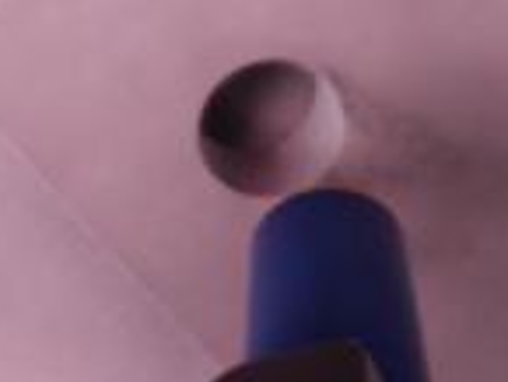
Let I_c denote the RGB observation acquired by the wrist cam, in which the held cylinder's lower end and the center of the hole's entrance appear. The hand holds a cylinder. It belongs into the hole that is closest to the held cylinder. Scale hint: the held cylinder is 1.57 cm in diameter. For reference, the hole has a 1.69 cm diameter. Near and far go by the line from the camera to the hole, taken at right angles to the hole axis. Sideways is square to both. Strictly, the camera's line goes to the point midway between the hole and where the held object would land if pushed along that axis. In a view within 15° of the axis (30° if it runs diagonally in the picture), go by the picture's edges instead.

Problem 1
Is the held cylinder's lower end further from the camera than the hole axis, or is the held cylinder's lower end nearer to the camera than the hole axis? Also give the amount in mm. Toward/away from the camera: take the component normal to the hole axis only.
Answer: further, 5 mm

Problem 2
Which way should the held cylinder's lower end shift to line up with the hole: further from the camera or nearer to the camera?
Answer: nearer

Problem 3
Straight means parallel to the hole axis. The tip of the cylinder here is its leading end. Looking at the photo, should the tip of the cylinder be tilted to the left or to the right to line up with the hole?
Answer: To the left.

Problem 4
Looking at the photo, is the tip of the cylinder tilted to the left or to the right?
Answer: To the right.

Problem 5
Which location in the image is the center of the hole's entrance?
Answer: (271, 130)

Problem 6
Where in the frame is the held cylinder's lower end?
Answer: (328, 253)

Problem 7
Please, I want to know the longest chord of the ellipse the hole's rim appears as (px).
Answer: 146 px

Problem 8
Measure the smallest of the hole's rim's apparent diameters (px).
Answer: 132 px

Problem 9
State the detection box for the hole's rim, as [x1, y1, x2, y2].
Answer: [199, 60, 342, 196]

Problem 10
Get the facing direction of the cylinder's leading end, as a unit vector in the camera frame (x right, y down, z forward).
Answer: [-0.02, -0.45, 0.90]

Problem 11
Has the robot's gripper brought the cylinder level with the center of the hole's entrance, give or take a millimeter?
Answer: no

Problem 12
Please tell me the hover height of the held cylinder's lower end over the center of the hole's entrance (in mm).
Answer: 21 mm

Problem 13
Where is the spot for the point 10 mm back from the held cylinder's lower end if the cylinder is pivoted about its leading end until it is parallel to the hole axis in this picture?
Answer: (354, 306)

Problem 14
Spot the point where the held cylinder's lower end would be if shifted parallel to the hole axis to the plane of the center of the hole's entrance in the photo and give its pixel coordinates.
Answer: (287, 168)

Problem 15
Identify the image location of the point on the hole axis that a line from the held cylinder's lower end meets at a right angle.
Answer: (310, 211)
